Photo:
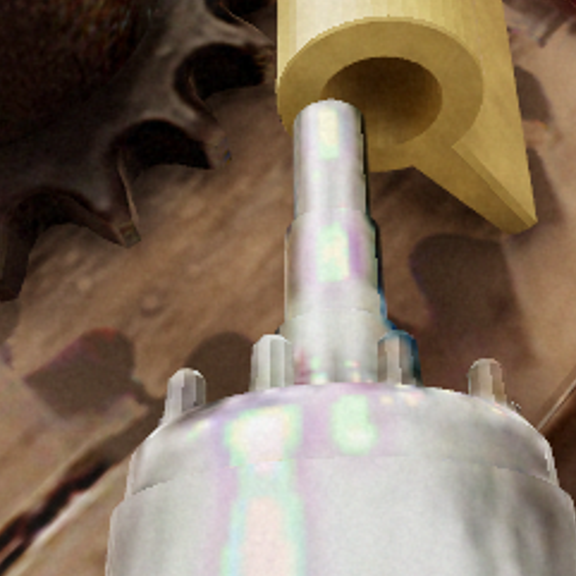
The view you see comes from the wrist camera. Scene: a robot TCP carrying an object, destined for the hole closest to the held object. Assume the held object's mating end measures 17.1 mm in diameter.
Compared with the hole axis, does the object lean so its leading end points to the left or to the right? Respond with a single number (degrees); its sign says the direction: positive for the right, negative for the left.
0
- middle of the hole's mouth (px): (380, 105)
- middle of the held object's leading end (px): (329, 122)
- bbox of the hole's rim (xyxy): [318, 56, 442, 147]
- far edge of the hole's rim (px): (380, 147)
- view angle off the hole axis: 47°
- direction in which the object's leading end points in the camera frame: [-0.03, -0.91, 0.42]
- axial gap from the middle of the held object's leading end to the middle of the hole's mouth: 3.3 mm
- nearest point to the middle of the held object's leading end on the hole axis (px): (381, 121)
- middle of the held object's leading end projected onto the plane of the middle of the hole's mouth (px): (329, 106)
